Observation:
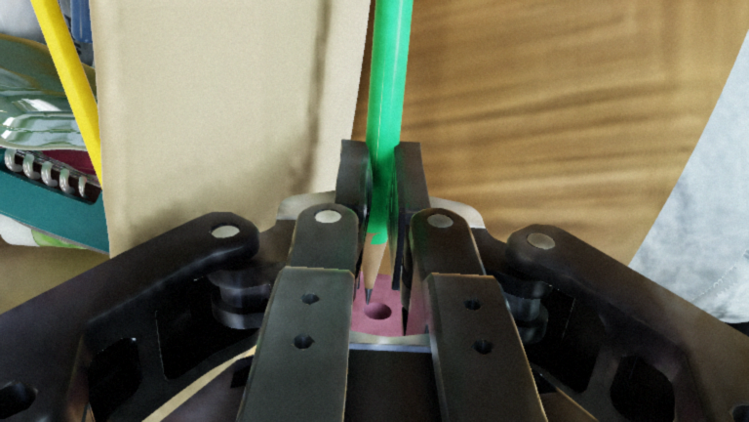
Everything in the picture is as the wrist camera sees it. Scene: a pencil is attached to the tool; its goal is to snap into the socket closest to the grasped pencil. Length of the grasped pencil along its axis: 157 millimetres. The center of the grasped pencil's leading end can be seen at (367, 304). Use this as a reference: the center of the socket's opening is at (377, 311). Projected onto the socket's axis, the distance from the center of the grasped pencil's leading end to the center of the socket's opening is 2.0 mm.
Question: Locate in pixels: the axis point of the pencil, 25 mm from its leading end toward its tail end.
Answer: (373, 226)

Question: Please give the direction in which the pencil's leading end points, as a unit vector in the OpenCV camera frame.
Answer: [-0.08, 0.92, 0.40]

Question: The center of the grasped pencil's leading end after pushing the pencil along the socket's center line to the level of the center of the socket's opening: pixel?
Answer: (366, 310)

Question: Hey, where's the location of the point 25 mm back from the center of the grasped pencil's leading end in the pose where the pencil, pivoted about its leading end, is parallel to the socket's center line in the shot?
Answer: (373, 229)

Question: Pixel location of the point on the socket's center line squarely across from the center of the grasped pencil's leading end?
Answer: (377, 305)

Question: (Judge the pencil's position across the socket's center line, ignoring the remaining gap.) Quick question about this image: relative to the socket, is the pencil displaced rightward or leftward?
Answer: It's displaced leftward.

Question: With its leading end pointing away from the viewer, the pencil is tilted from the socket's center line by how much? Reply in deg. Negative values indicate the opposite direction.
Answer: -3.6

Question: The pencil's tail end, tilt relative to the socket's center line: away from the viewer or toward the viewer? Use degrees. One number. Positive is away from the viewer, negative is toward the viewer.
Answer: 3.6

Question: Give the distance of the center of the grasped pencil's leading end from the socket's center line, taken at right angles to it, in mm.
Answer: 3.1
